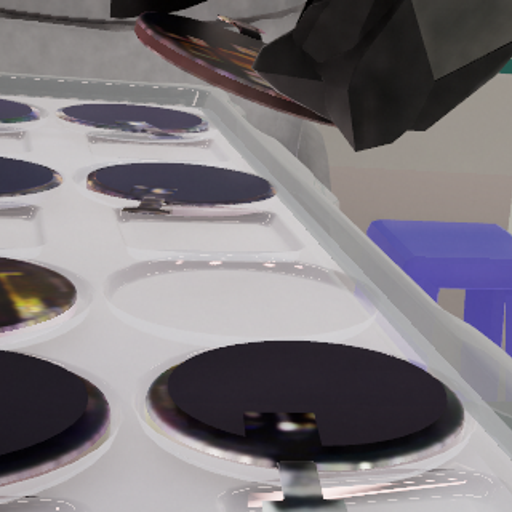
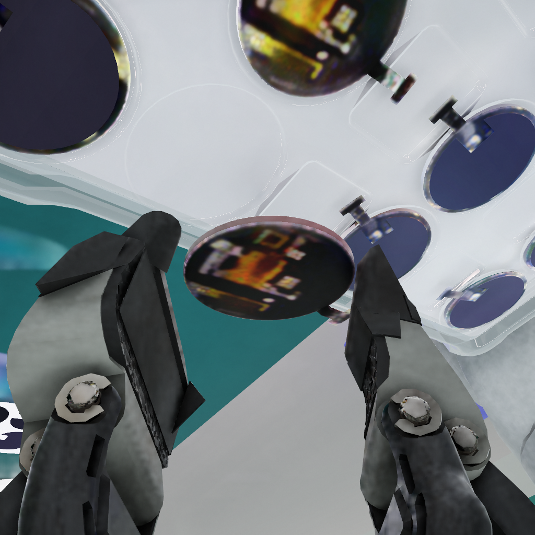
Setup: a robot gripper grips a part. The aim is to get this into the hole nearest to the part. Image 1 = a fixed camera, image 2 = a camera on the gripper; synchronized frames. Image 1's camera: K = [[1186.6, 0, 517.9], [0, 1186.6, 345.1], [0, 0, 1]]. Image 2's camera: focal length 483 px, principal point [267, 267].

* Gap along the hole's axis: 36.9 mm
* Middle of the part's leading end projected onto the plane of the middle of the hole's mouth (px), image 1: [248, 270]
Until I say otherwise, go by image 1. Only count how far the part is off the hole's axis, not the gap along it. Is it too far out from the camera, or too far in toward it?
Too far out from the camera, 13.8 mm.
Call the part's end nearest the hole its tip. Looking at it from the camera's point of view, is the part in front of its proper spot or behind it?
behind
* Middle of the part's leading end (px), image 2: [269, 269]
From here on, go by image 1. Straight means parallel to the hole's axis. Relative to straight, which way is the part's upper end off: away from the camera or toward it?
Its upper end is off toward the camera.
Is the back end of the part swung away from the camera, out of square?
No
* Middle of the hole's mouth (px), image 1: [244, 291]
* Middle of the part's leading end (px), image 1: [258, 78]
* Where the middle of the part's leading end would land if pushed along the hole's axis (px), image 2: [237, 188]
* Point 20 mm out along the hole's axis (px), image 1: [250, 184]
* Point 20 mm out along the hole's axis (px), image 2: [223, 205]
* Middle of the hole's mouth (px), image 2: [209, 163]
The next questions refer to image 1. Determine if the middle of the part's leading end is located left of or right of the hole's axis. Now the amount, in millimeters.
0.4 mm right
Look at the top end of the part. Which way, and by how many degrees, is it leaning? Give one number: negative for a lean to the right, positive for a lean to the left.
-16°
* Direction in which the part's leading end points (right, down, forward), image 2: [-0.02, -0.82, 0.58]
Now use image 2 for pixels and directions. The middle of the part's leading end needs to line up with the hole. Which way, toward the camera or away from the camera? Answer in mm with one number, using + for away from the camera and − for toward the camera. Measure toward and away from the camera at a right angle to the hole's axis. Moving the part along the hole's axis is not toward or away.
-12.6
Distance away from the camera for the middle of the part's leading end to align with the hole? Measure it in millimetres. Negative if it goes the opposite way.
-12.6
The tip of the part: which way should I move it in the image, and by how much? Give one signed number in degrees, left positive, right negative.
16°
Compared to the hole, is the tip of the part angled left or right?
Right.
